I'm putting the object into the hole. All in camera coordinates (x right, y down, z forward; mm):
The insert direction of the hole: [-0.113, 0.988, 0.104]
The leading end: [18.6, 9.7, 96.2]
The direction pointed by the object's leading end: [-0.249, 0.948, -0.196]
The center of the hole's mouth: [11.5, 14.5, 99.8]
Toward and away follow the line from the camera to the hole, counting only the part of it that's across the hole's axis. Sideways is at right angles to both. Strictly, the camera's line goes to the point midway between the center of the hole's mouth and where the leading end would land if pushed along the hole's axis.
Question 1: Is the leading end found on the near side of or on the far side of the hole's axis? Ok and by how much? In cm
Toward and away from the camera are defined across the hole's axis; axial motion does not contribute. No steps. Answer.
Near side, 0.19 cm
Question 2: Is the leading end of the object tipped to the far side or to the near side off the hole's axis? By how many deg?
Near side, 18 degrees
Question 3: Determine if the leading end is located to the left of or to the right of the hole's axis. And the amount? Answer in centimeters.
Right, 0.69 cm
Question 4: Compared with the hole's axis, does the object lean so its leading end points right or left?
Left
